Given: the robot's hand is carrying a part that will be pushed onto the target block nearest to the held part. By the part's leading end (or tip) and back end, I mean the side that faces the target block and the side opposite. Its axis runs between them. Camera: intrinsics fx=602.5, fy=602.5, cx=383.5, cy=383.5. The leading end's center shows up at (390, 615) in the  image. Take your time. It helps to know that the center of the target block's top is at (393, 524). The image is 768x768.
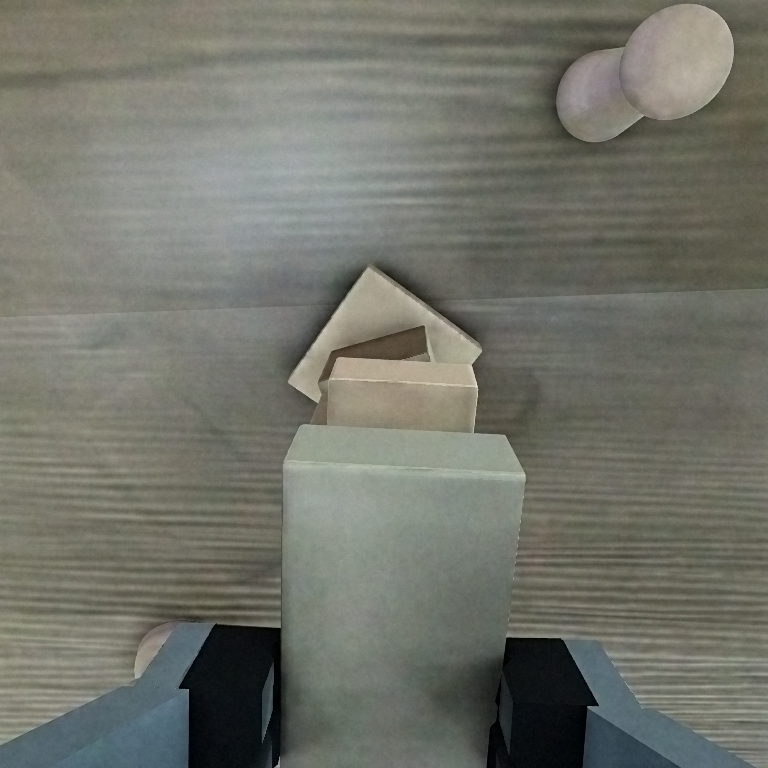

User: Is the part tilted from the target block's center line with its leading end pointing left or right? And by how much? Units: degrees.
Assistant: 1 degree left
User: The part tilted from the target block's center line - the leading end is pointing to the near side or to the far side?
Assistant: Far side
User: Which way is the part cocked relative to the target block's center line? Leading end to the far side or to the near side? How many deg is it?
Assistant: 4 degrees to the far side
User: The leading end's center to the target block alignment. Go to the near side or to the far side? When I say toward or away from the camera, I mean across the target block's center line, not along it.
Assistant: Far side
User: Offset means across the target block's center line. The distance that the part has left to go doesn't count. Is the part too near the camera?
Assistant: Yes
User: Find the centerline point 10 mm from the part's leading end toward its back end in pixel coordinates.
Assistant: (390, 662)
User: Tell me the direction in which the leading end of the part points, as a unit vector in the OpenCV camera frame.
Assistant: [0.01, -0.26, 0.96]
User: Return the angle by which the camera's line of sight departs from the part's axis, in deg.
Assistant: 36
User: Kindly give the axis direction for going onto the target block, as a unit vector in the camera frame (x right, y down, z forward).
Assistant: [0.04, -0.33, 0.94]
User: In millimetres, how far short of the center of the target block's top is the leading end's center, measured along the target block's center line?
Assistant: 31.7 mm
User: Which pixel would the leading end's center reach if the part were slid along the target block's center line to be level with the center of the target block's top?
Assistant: (394, 507)
